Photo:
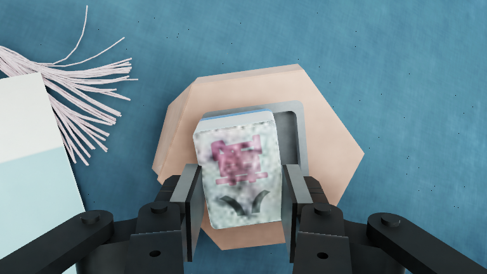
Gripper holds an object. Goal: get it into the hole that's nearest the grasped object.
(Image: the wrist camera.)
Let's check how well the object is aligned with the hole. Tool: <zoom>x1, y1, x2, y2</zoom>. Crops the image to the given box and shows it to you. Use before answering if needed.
<zoom>130, 14, 390, 274</zoom>
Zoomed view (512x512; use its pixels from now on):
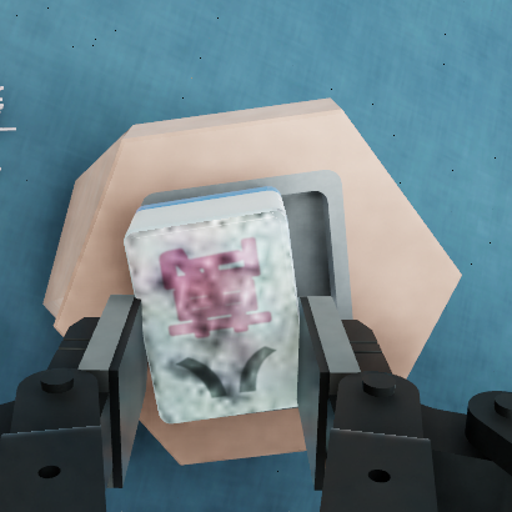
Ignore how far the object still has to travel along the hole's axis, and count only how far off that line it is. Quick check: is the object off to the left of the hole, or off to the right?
It's off to the left.
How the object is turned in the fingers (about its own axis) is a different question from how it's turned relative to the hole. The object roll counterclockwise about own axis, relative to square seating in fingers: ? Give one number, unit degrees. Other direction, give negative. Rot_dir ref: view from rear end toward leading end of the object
+9
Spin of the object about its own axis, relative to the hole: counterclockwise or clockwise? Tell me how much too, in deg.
Counterclockwise, 1°
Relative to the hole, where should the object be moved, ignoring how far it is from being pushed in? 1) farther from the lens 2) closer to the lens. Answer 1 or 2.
1
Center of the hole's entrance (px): (255, 301)
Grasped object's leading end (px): (221, 286)
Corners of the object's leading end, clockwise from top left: (133, 205), (278, 183), (303, 361), (168, 380)
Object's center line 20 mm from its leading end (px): (220, 320)
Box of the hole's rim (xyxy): [157, 189, 346, 404]
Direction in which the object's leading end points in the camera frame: [0.01, -0.29, 0.96]
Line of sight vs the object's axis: 20°
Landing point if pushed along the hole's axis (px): (221, 283)
